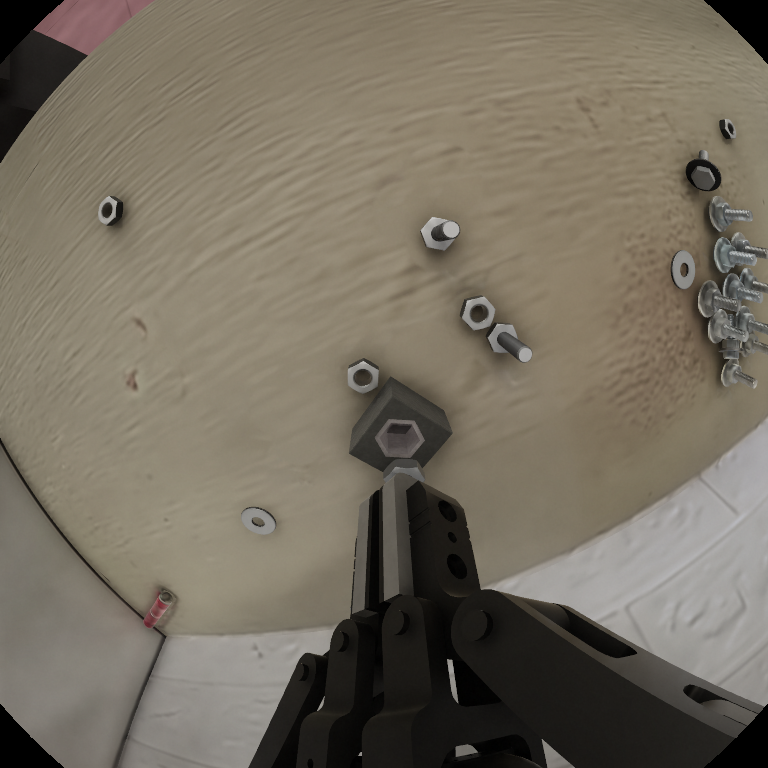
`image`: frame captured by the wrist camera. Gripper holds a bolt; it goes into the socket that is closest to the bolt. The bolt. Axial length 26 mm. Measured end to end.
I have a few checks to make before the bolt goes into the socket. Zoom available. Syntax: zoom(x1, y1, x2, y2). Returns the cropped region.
zoom(350, 410, 450, 510)
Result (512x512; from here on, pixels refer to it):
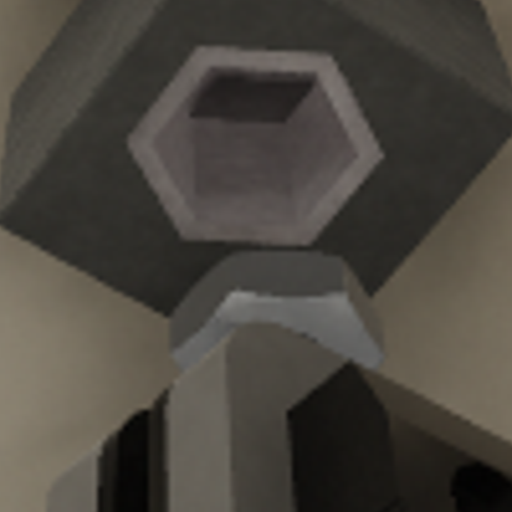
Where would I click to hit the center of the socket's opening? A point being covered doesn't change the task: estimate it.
(255, 149)
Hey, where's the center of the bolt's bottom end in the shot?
(276, 313)
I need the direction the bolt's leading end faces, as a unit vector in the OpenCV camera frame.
[-0.02, -0.54, 0.84]
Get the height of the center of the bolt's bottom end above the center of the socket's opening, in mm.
21 mm
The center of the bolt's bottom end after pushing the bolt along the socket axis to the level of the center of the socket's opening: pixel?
(257, 147)
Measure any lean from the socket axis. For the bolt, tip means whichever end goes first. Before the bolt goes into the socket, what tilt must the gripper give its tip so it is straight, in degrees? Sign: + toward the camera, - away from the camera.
-11°
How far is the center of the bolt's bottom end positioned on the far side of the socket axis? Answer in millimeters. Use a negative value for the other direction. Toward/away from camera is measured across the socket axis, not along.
0
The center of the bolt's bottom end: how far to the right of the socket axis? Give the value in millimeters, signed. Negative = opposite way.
0
